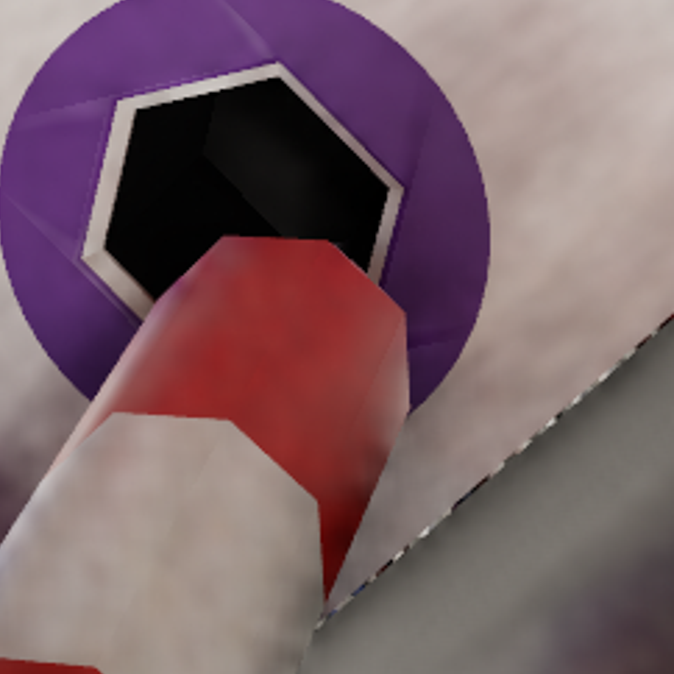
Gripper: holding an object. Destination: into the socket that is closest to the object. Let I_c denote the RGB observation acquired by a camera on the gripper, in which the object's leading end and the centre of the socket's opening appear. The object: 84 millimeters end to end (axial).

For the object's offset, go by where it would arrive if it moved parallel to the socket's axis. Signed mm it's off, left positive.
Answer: -5.6 mm
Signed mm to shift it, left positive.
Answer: 5.6 mm
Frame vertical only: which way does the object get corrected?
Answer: Toward the top
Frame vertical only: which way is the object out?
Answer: Toward the bottom
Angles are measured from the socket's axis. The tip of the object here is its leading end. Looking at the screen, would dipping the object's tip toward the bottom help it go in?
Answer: Yes
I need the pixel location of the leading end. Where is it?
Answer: (316, 290)
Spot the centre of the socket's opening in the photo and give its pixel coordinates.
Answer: (237, 227)
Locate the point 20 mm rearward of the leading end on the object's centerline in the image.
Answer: (237, 438)
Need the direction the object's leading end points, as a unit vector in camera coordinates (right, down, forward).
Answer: [0.30, -0.37, 0.88]
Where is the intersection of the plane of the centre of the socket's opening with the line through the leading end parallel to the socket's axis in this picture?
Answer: (320, 284)
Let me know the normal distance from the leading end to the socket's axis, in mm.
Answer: 6.5
